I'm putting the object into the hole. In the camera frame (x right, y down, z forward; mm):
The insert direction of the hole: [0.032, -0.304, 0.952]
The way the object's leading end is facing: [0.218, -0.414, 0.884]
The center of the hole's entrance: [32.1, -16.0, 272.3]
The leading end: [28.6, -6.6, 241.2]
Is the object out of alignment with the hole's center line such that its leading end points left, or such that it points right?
Right
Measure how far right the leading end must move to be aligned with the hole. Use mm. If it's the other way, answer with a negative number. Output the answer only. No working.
2.5
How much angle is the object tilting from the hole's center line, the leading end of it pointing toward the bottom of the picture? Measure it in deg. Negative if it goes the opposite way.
-7
